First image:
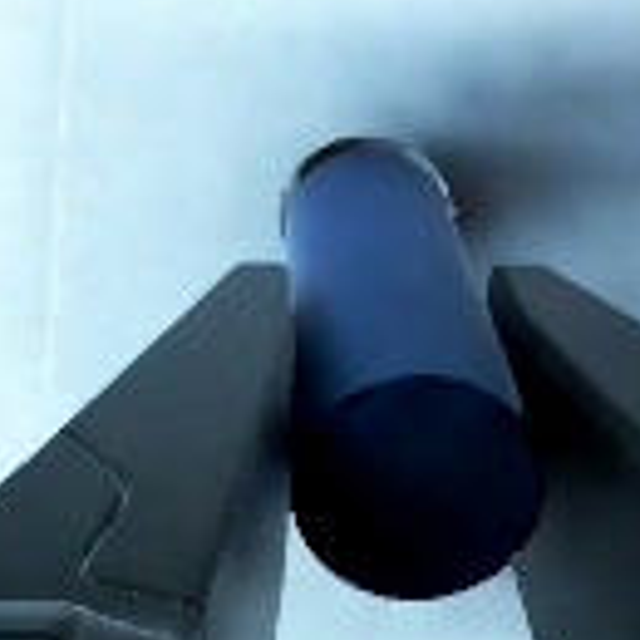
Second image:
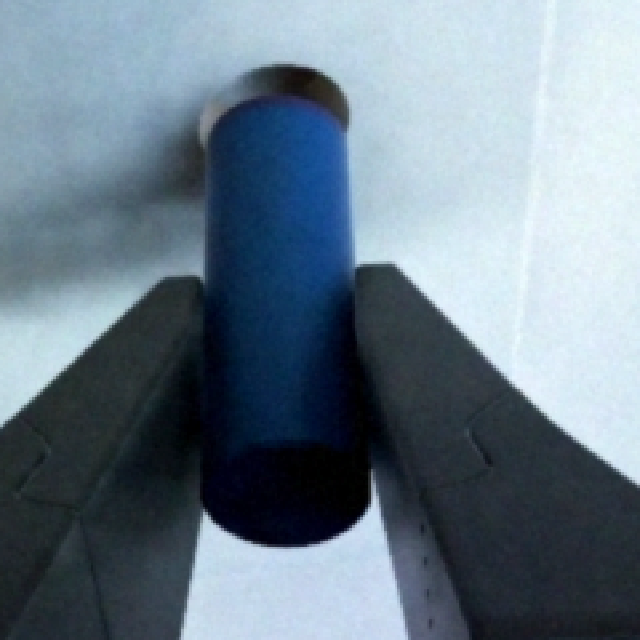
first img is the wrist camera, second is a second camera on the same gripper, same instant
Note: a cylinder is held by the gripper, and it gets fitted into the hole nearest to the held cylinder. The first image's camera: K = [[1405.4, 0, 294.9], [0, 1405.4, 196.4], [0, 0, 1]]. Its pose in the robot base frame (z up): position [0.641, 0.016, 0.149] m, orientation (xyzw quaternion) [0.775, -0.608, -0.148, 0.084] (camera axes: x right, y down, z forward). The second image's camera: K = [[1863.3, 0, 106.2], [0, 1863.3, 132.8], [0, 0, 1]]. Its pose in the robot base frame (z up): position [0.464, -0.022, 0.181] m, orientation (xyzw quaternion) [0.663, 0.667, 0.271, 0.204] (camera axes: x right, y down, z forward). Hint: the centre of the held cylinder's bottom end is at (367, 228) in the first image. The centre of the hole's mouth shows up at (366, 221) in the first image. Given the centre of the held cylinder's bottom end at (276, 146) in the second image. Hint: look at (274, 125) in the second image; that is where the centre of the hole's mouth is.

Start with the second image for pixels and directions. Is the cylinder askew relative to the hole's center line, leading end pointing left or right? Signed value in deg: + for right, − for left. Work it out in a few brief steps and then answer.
Leading end at (276, 146)
30 mm back along its center line: (281, 345)
If it were straight, that would be at (324, 339)
The difference has a component of 42.9 px left
At about 10.11 px/mm, that's 42.9 / 10.11 = 4.2 mm
Its rear end leans asin(4.2 / 30) = 8° that way, so its leading end points right
Answer: 8

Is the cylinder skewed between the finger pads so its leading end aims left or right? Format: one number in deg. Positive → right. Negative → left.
-1
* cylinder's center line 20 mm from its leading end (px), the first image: (383, 310)
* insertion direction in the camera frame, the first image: [0.13, -0.31, 0.94]
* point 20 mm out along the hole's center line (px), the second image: (304, 245)
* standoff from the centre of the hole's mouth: 3.1 mm
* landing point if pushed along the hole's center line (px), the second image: (272, 128)
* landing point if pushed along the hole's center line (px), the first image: (370, 217)
